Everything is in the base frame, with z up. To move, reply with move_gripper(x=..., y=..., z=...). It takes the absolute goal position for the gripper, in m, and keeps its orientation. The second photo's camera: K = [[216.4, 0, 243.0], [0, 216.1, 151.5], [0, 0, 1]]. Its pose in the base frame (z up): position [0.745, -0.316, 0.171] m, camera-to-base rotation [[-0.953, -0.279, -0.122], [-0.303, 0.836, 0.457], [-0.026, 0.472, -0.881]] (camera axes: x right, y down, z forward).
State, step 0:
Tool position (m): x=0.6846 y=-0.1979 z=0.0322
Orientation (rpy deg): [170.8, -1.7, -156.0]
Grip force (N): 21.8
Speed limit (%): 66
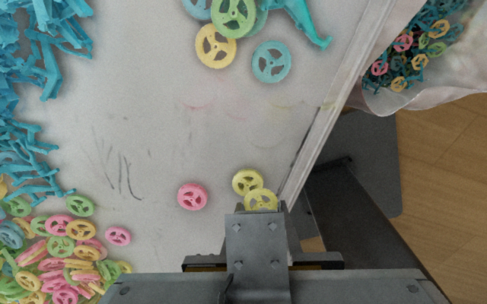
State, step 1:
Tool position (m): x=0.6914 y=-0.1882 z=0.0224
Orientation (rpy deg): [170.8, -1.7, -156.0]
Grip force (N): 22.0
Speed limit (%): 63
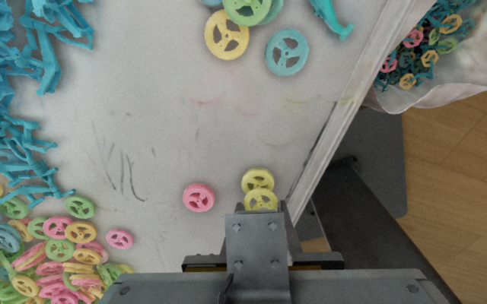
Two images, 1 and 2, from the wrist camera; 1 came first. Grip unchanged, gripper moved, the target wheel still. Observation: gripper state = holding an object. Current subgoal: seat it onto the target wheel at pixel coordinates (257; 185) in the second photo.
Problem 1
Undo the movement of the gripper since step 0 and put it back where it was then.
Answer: move_gripper(x=0.6846, y=-0.1979, z=0.0322)

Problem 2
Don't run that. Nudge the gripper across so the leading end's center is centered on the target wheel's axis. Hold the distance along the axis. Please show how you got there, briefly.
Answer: Now at x=0.6914 y=-0.1882 z=0.0224
Move by x=0.0052 y=-0.0082 z=0.0000
x: 0.6914 + 0.0052 = 0.6966
y: -0.1882 - 0.0082 = -0.1964
z: 0.0224 + 0.0000 = 0.0224
Answer: move_gripper(x=0.6966, y=-0.1964, z=0.0224)
